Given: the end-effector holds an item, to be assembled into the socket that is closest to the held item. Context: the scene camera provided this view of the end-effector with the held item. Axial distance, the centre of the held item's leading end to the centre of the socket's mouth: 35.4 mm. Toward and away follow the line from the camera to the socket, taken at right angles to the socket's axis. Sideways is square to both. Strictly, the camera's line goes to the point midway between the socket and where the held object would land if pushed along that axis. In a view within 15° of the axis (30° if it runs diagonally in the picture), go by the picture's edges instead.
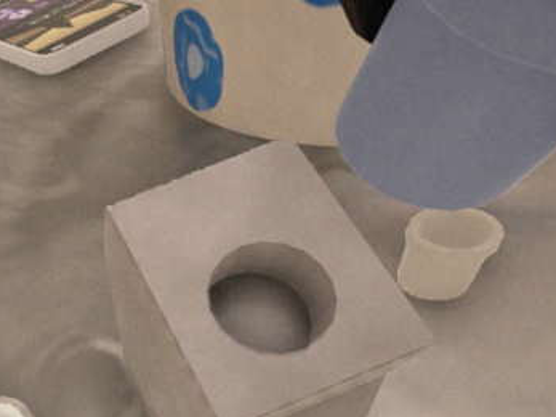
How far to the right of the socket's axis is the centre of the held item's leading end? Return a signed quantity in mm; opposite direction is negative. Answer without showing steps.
3.6
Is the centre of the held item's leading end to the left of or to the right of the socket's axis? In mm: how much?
3.6 mm right
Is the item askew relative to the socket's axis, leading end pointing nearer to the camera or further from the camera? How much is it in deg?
6° nearer
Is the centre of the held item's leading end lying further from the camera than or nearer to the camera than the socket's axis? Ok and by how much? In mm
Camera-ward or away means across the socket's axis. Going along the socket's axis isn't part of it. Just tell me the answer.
0.6 mm nearer
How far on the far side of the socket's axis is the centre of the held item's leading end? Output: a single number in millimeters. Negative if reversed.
-0.6
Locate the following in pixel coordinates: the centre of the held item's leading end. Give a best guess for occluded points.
[421, 144]
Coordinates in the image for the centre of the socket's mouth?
[271, 295]
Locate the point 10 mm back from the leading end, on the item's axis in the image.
[508, 36]
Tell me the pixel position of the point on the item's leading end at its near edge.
[382, 198]
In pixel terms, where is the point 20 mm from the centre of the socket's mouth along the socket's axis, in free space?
[322, 221]
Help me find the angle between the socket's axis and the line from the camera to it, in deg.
32
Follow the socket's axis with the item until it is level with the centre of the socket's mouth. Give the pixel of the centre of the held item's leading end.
[288, 309]
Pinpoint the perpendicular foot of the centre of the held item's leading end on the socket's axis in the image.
[389, 123]
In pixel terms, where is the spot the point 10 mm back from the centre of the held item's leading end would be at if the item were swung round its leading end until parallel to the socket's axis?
[502, 44]
